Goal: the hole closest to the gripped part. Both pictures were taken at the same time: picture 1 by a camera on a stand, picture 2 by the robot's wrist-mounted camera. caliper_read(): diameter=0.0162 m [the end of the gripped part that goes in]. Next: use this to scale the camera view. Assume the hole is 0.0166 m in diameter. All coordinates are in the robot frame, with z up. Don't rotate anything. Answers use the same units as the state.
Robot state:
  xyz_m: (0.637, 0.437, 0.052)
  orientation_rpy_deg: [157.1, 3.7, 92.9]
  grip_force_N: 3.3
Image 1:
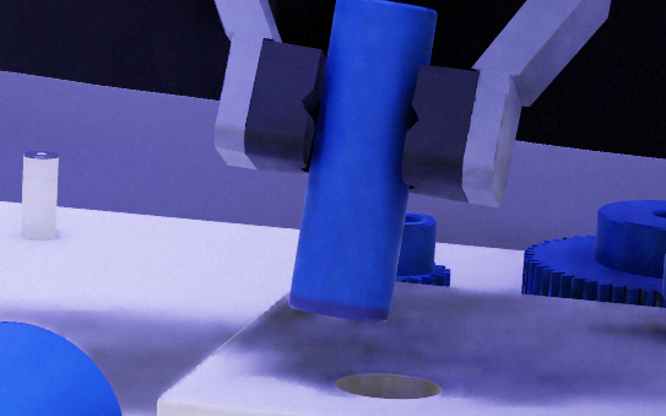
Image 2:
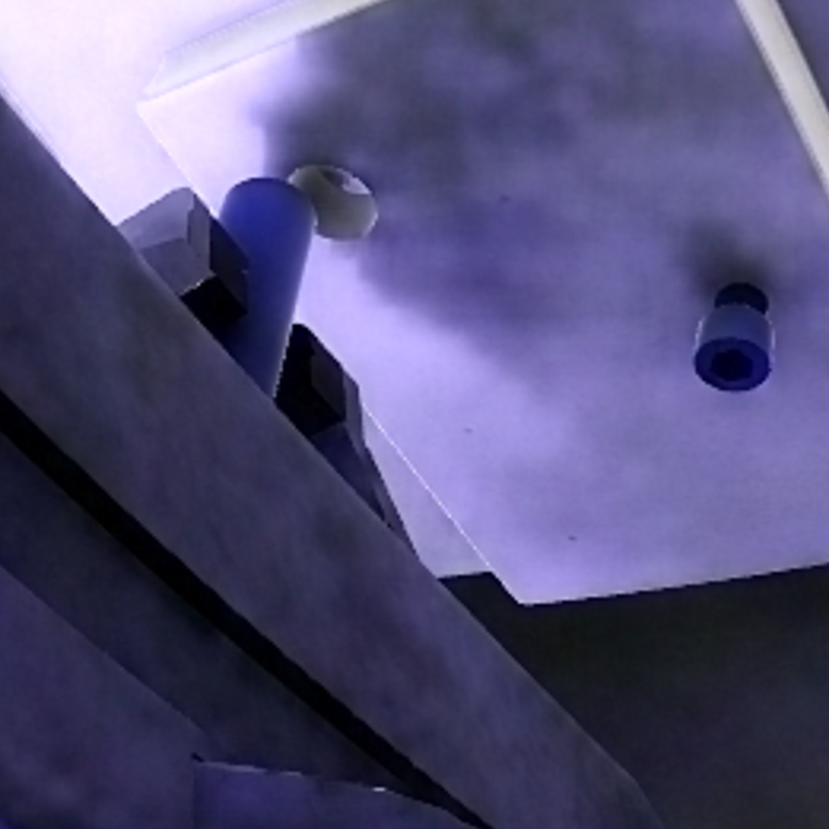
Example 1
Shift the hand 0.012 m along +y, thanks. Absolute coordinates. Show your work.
Now at (0.637, 0.437, 0.052)
Move by (0.000, 0.012, 0.000)
x: 0.637 + 0.000 = 0.637
y: 0.437 + 0.012 = 0.449
z: 0.052 + 0.000 = 0.052
=> (0.637, 0.449, 0.052)
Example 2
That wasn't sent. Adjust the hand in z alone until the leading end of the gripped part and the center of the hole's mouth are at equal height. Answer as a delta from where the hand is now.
(0.000, 0.000, -0.011)
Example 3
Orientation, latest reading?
[157.1, 3.7, 92.9]
